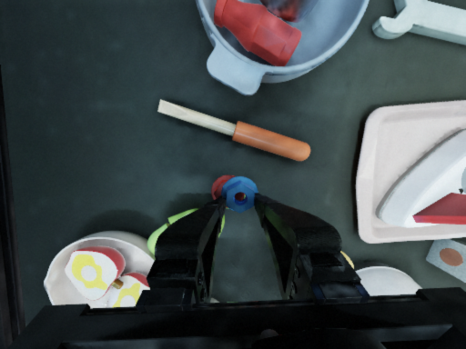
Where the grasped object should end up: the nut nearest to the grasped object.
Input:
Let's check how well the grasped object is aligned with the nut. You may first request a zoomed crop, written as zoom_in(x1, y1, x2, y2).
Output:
zoom_in(190, 160, 290, 260)
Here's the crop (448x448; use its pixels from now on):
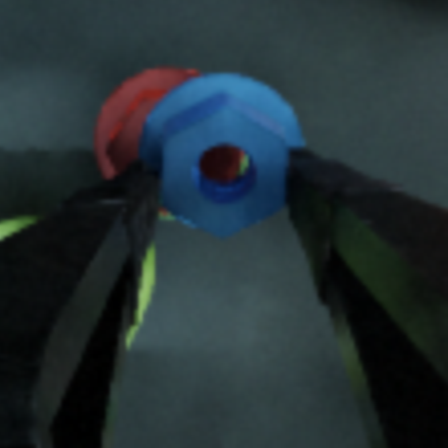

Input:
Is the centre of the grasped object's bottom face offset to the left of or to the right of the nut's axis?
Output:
Right

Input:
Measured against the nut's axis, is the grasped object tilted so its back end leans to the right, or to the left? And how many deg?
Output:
Left, 2°
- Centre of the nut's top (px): (169, 156)
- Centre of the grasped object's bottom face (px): (220, 151)
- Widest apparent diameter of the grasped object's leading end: 164 px
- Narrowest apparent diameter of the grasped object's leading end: 154 px
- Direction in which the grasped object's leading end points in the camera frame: [-0.01, -0.22, 0.98]

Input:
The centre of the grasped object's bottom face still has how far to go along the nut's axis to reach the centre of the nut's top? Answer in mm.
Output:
Hard to tell from this far: roughly 0 to 6 mm. A closer look would settle it.
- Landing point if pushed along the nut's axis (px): (220, 149)
